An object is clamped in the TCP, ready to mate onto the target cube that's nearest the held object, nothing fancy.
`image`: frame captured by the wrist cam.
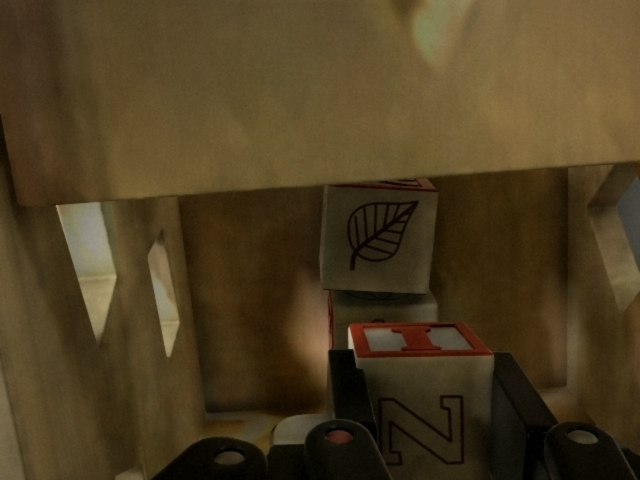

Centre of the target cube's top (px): (385, 355)
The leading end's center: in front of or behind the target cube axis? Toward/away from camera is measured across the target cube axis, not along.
In front
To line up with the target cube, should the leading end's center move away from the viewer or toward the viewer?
Away
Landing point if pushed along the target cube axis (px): (395, 345)
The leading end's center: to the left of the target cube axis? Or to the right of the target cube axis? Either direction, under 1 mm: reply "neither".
Right
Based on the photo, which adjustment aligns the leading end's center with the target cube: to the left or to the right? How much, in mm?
Left, 3.6 mm
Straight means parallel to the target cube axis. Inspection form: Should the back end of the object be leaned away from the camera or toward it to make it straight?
The back end should be leaned 6.8° away from the camera.
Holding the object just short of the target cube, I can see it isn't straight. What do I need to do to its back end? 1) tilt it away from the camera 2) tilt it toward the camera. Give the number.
1
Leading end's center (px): (406, 381)
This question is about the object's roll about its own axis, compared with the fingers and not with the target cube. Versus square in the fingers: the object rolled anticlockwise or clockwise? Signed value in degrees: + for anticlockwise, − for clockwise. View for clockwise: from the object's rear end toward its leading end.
1.5
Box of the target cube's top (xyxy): [330, 303, 439, 405]
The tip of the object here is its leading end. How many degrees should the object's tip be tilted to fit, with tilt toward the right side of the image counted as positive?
2.5°
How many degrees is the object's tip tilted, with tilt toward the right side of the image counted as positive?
-2.5°
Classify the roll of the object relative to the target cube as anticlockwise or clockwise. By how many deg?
Clockwise, 1.0°
